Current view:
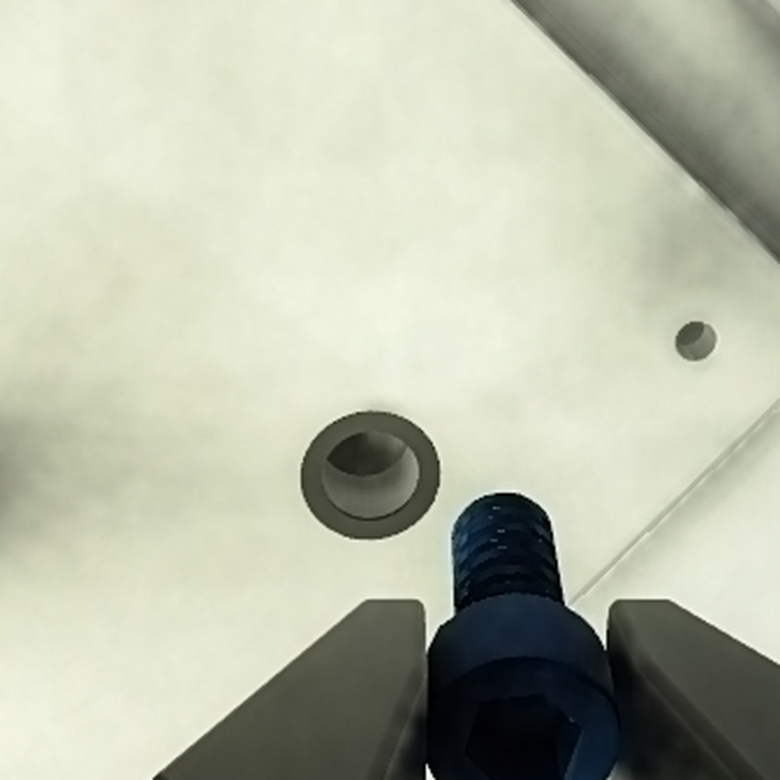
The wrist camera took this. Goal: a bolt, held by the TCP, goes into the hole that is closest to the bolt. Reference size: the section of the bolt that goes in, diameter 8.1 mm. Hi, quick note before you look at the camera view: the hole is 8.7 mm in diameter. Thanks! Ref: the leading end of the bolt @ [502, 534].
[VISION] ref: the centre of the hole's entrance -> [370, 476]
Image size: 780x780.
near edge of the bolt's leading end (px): [492, 489]
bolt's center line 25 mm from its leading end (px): [519, 712]
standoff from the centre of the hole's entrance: 18.6 mm
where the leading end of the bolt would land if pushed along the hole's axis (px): [473, 443]
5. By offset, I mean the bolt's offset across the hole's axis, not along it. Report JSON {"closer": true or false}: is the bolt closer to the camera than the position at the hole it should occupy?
{"closer": true}
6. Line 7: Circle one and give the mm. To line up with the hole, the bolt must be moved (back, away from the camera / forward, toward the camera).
Back, away from the camera, 0.9 mm
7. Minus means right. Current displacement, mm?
-9.7 mm
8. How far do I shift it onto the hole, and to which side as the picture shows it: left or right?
9.7 mm to the left
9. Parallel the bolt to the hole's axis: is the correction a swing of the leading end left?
yes
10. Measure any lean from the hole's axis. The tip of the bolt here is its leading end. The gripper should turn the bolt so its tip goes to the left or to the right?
So the tip goes to the left.
